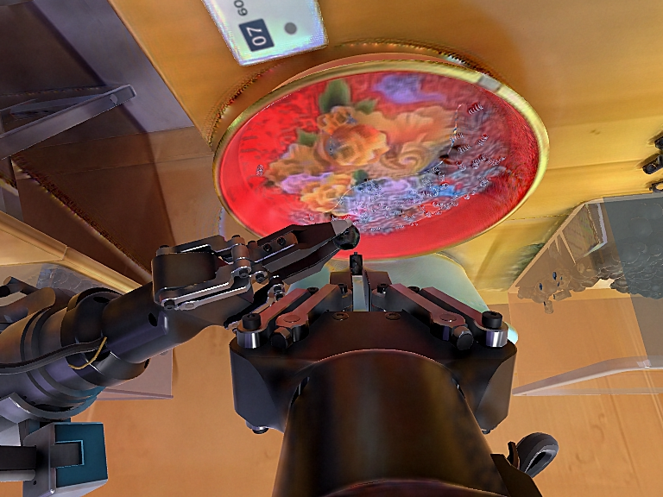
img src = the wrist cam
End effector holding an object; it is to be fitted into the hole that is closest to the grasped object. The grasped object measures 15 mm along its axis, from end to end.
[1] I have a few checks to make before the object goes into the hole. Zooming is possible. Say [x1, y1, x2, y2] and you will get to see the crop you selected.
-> [290, 210, 390, 310]
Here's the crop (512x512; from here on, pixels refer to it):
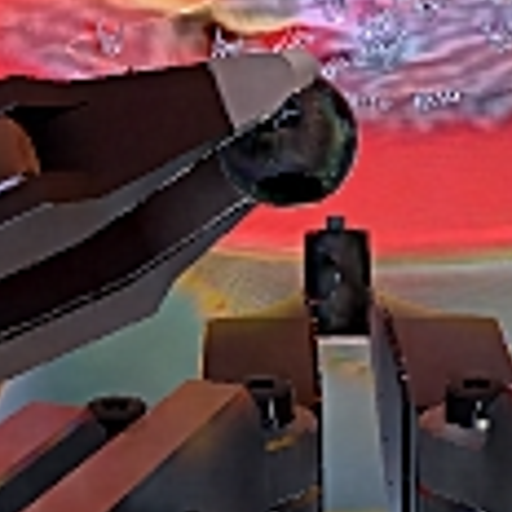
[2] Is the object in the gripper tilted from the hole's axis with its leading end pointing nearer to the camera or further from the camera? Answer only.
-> Nearer
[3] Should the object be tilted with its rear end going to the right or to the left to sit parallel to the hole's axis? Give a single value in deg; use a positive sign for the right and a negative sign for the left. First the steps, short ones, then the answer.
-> Leading end at (336, 216)
10 mm back along its center line: (337, 297)
If it were straight, that would be at (338, 291)
The difference has a component of 0.8 px to the left
At about 8.2 px/mm, that's 0.8 / 8.2 = 0.1 mm
Its rear end leans asin(0.1 / 10) = 1° that way, so its leading end points to the right
Answer: 1
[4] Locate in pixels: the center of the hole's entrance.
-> (289, 188)
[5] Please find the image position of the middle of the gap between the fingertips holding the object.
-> (337, 302)
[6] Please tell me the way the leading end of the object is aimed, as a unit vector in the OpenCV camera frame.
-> [-0.01, -0.99, 0.16]
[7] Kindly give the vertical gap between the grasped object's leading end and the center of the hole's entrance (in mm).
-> 5.2 mm
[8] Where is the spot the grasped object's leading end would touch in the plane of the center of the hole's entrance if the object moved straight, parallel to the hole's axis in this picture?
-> (334, 179)
